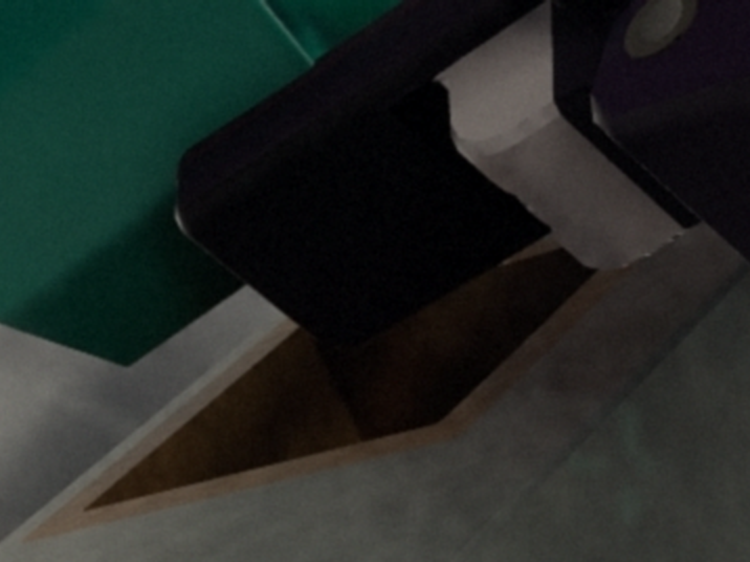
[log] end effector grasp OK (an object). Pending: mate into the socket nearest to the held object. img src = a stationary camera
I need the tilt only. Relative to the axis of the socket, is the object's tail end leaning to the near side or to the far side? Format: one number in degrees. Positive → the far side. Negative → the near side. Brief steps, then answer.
If it were straight, the object would be seen about 80° from end-on
It's seen about 84° from end-on
Its tail end leans 84 - 80 = 4° to the far side, so its leading end points to the near side
Answer: 4
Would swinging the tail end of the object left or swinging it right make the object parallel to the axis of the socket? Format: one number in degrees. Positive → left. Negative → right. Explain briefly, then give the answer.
Leading end at (313, 225)
20 mm back along its center line: (169, 42)
If it were straight, that would be at (211, 16)
The difference has a component of 49.4 px left
At about 11.7 px/mm, that's 49.4 / 11.7 = 4.2 mm
Its tail end leans asin(4.2 / 20) = 12° that way, so its leading end points right
Answer: -12
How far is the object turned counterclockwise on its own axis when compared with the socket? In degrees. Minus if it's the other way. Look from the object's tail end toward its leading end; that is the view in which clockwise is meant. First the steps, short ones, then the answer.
Across its leading end, its midline runs from (158, 334) to (482, 106)
Matched to the socket, that would run from (176, 315) to (466, 125)
So it's rolled about 11° counterclockwise
Answer: 11
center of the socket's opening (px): (363, 368)
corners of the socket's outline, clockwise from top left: (76, 514), (304, 322), (652, 220), (438, 423)
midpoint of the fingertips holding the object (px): (259, 99)
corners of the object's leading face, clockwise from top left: (196, 292), (515, 67), (448, 147), (117, 378)
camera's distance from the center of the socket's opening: 25.9 cm
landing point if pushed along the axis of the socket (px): (380, 363)
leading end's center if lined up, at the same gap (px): (296, 230)
